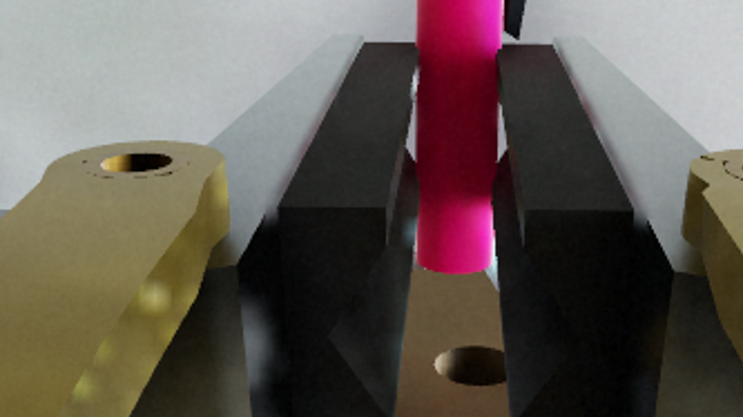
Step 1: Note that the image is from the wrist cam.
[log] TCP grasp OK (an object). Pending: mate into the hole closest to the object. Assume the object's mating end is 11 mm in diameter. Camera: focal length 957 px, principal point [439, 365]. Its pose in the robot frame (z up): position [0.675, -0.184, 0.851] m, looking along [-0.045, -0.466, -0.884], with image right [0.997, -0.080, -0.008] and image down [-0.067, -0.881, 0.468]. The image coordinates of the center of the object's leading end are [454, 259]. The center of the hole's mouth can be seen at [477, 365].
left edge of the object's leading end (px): [415, 258]
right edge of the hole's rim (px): [519, 367]
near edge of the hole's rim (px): [476, 386]
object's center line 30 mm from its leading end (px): [458, 39]
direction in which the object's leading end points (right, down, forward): [-0.01, 0.89, 0.46]
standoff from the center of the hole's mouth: 16 mm
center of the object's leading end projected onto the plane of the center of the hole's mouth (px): [451, 356]
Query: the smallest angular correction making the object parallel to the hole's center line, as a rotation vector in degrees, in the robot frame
[1, 0, -1]
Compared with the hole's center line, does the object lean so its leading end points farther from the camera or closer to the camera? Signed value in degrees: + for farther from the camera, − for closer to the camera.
-1
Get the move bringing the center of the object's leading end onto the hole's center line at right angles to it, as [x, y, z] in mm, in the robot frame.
[3.8, -0.4, 2.5]
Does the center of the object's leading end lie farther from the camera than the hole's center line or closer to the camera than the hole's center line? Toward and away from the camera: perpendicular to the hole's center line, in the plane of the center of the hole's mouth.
farther
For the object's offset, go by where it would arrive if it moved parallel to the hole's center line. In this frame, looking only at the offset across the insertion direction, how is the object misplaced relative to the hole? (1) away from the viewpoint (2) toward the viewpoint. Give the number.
1
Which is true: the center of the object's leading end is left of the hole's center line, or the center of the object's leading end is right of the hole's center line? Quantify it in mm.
left, 4 mm
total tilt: 1°
